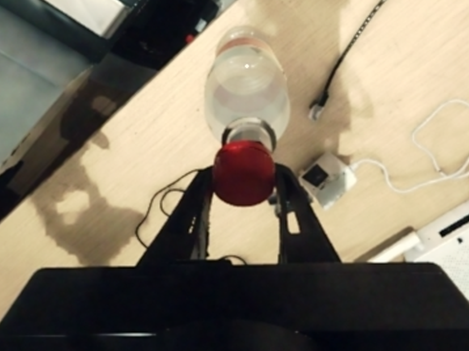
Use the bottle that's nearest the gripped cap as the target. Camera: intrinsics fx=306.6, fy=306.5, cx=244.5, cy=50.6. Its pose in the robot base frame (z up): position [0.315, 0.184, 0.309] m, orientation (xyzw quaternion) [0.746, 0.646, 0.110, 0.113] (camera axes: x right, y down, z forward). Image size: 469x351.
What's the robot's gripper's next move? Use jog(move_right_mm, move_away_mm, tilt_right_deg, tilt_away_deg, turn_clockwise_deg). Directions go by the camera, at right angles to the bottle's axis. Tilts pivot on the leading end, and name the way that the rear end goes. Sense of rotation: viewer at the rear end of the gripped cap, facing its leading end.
jog(3.3, 4.8, 1, -13, 0)
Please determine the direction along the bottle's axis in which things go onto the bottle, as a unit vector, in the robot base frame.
[0.00, 0.00, -1.00]
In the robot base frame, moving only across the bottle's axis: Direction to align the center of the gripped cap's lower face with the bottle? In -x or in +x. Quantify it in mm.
5 mm +x
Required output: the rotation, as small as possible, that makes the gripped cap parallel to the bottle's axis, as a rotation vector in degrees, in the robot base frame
[-3, -13, 0]
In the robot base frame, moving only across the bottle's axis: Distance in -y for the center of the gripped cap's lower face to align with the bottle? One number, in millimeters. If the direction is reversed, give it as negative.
-3
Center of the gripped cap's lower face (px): x=243, y=161
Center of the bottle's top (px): x=249, y=159
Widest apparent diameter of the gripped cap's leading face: 59 px
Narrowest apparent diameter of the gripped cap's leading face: 39 px
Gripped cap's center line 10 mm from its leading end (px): x=243, y=178
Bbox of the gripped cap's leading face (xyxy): [213, 140, 273, 179]
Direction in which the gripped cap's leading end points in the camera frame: [-0.01, -0.52, 0.85]
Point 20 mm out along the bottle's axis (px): x=251, y=186
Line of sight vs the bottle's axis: 37.7°
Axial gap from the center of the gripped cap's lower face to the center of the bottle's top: 7 mm
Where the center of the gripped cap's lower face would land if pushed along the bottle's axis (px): x=243, y=152
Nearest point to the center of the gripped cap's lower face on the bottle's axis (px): x=250, y=168
